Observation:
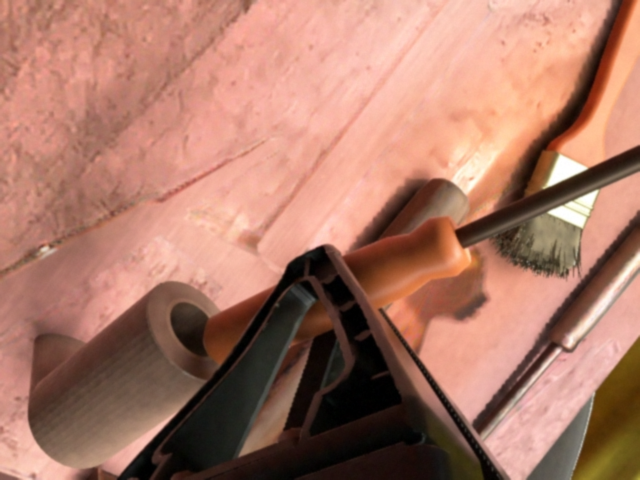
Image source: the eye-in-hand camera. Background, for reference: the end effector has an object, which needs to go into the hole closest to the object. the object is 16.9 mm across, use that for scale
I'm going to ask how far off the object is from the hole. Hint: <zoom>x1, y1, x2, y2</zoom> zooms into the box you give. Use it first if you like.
<zoom>70, 140, 400, 470</zoom>
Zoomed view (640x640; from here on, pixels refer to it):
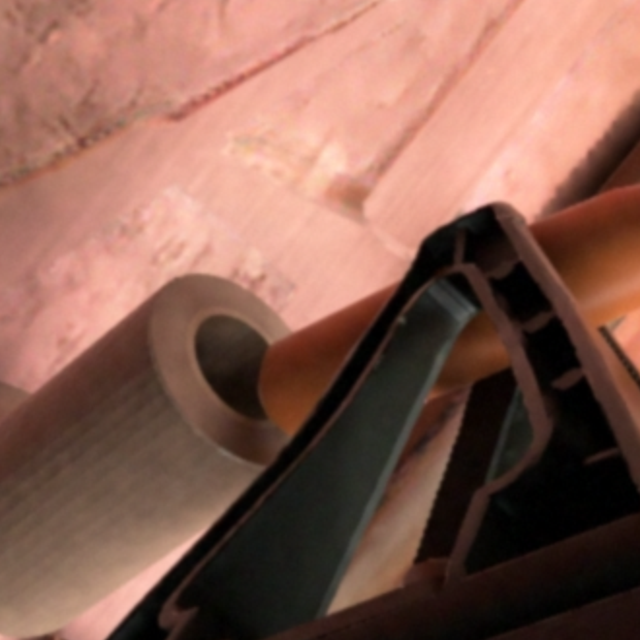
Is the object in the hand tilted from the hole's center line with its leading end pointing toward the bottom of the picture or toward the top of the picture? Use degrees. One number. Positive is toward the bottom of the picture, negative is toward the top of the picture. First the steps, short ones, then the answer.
Leading end at [279, 398]
50 mm back along its center line: [564, 273]
If it were straight, that would be at [537, 210]
The difference has a component of 65.3 px toward the bottom of the picture
At about 7.6 px/mm, that's 65.3 / 7.6 = 8.6 mm
Its back end leans asin(8.6 / 50) = 10° that way, so its leading end points toward the top of the picture
Answer: -10
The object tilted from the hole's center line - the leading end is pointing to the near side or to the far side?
Far side
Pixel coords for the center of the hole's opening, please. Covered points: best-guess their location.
[242, 366]
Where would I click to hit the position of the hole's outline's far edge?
[271, 346]
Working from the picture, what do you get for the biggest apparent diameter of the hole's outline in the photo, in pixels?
120
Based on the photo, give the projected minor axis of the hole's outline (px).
73
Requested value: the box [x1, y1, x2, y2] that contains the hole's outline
[194, 314, 287, 420]
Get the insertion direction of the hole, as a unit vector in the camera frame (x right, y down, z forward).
[-0.75, 0.57, 0.33]
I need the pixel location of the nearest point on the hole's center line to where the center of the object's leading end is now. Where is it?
[253, 357]
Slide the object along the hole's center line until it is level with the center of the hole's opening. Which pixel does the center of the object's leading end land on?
[268, 406]
